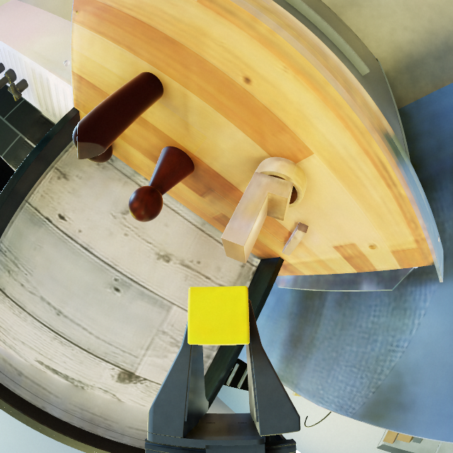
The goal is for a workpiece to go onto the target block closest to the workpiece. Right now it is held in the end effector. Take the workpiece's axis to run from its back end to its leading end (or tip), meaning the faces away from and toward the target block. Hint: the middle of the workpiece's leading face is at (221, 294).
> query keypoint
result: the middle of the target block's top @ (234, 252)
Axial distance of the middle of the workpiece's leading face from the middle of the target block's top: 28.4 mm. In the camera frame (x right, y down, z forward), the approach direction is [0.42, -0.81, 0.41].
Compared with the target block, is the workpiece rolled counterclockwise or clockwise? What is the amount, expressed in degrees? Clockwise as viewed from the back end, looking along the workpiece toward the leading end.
5° clockwise

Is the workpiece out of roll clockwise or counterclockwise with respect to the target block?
Clockwise

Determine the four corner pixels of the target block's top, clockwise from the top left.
(220, 237), (244, 246), (246, 264), (226, 256)

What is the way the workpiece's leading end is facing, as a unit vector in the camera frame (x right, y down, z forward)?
[-0.02, -0.90, 0.43]

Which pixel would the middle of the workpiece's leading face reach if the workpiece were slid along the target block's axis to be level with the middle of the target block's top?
(240, 255)

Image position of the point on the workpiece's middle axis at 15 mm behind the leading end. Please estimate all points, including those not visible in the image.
(221, 319)

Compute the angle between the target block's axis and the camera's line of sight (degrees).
71

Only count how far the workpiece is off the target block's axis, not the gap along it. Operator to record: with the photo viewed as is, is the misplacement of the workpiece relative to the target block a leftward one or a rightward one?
Rightward
